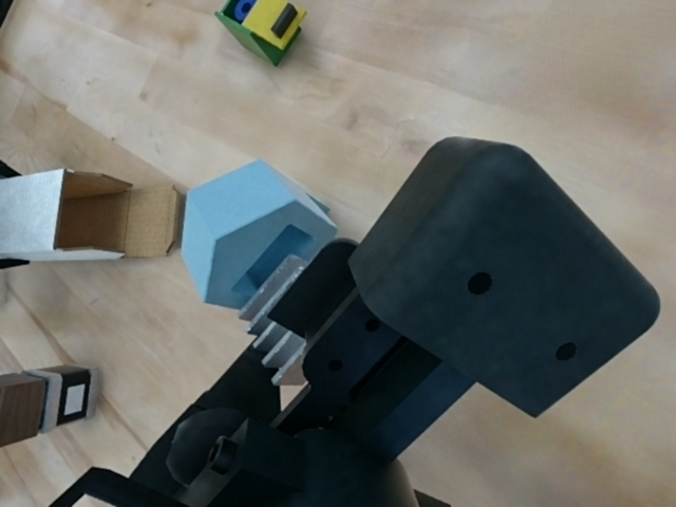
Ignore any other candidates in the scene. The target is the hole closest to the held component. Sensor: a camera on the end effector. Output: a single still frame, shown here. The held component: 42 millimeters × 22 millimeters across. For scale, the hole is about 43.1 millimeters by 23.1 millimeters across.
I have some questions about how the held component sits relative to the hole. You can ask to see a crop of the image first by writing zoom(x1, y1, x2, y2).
zoom(170, 180, 350, 360)
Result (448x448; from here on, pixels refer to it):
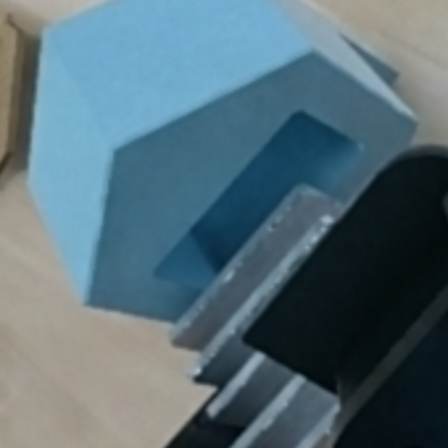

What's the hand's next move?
Tilt the held component's back end 3° away from the viewer, pivoting on its leading end. Move the held component 6.1 mm to the right and 14.0 mm toward the viewer. Then guide it straight in.

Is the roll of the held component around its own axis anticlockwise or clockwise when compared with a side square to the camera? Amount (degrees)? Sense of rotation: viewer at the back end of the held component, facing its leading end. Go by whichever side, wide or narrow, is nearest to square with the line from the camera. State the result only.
24° anticlockwise
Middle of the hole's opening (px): [262, 210]
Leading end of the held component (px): [267, 273]
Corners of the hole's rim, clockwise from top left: [297, 107], [368, 149], [232, 297], [148, 275]
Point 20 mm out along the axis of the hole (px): [310, 280]
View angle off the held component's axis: 52°
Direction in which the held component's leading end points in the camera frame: [-0.54, -0.59, 0.59]
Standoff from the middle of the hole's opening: 3.5 mm
